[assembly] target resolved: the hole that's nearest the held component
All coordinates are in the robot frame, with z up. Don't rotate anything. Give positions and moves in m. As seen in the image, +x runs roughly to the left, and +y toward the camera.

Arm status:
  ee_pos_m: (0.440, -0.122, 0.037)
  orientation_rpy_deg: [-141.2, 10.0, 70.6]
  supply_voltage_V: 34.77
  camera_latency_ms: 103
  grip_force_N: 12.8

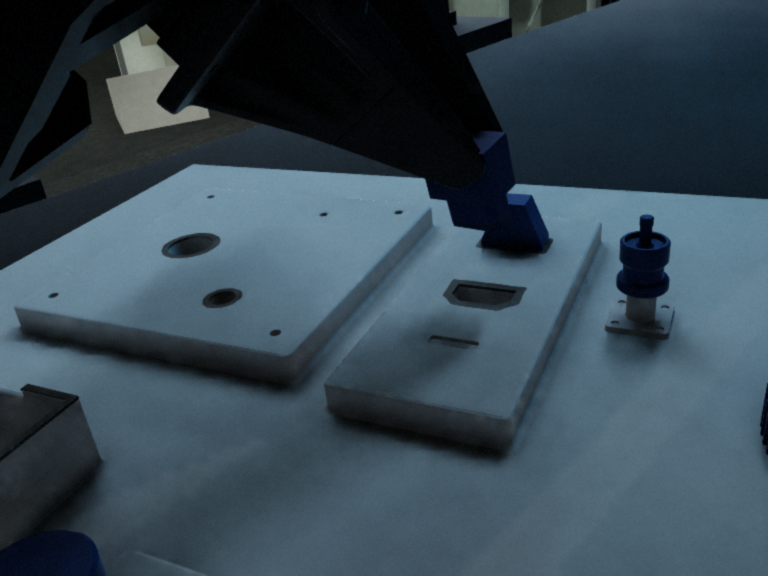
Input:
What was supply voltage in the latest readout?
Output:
34.77 V
